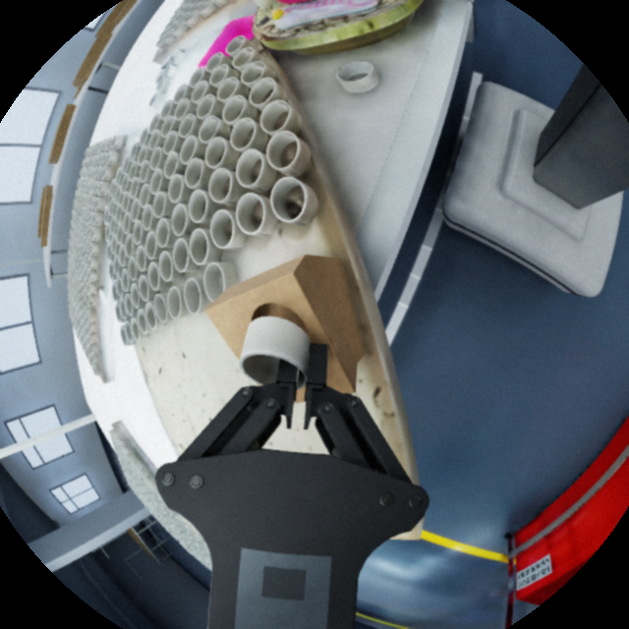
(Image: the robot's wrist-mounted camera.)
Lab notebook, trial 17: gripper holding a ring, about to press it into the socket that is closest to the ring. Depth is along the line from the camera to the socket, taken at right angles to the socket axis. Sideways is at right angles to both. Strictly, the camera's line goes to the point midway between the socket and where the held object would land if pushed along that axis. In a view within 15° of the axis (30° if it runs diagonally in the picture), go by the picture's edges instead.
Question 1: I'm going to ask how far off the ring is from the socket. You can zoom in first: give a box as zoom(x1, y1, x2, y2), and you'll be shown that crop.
zoom(230, 270, 380, 420)
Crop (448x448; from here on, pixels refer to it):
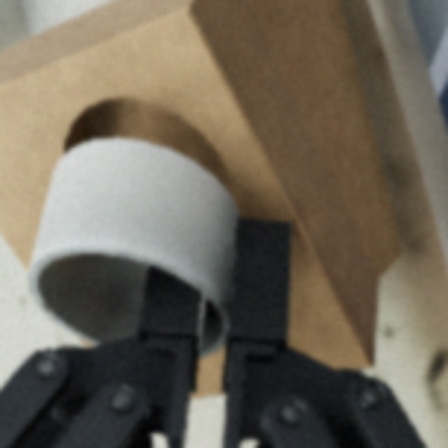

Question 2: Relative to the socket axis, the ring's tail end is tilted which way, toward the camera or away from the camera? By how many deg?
14° away

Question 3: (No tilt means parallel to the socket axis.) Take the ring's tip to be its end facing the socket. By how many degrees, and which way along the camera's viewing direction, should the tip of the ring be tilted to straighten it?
14° away from the camera

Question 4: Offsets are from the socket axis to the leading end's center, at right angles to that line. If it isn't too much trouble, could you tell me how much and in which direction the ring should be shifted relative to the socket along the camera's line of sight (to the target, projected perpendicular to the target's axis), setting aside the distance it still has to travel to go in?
2 mm away from the camera

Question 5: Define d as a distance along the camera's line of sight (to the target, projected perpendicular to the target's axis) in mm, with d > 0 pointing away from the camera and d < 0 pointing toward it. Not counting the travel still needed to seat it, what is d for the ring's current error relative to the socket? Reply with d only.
-2

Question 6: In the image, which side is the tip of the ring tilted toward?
Left

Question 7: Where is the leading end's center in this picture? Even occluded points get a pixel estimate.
[148, 209]

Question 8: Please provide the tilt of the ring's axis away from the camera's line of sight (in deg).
56

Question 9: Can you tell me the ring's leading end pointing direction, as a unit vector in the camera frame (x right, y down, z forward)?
[0.05, -0.76, 0.65]

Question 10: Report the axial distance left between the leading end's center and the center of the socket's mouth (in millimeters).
6

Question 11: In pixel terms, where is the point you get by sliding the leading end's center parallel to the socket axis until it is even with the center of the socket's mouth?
[157, 188]

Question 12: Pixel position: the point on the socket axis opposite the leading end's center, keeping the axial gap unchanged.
[140, 214]

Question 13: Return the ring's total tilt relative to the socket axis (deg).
19
